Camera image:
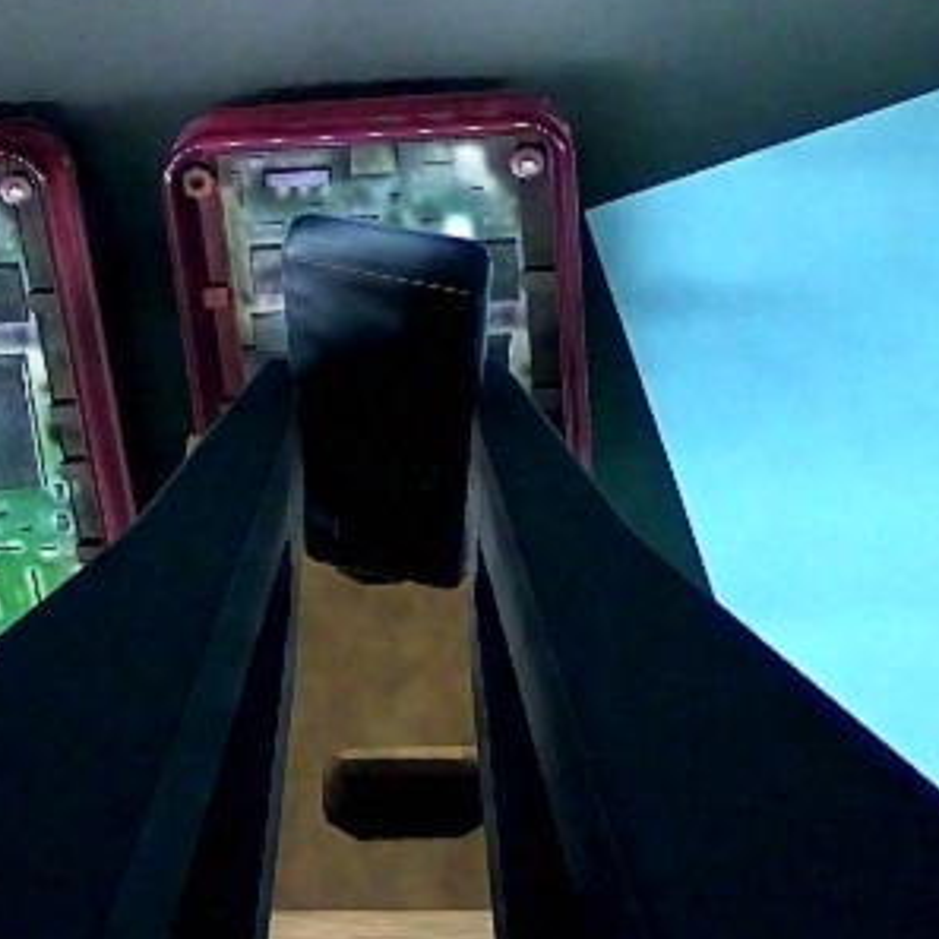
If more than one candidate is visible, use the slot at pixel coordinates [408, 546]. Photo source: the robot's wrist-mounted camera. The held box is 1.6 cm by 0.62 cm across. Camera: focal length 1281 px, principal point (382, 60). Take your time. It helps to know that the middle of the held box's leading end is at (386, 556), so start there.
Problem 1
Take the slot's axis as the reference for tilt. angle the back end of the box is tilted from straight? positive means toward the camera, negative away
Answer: -4°

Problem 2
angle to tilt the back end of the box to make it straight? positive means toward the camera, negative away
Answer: +4°

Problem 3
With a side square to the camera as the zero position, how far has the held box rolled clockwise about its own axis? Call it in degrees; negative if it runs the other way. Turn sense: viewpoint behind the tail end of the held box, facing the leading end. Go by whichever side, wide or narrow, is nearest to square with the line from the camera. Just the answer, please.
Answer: 13

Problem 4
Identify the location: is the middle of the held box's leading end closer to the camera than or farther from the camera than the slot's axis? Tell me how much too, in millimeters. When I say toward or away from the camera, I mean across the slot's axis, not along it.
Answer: 12.7 mm closer

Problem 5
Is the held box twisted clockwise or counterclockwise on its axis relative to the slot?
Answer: clockwise

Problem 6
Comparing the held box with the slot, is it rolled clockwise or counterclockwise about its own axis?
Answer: clockwise

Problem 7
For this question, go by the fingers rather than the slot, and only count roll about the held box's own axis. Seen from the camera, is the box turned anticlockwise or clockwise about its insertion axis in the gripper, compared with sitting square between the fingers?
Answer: Clockwise

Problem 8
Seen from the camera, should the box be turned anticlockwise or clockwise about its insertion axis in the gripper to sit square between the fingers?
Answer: Anticlockwise

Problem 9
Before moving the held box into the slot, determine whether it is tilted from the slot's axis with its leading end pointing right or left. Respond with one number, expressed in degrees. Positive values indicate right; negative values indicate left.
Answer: -8

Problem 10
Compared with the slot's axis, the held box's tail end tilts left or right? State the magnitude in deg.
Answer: 8° right
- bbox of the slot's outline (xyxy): [332, 509, 485, 584]
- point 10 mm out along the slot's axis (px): (399, 510)
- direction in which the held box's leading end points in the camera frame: [0.00, 0.76, 0.65]
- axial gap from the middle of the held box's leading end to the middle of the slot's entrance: 28.3 mm
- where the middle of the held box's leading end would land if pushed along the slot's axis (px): (415, 658)
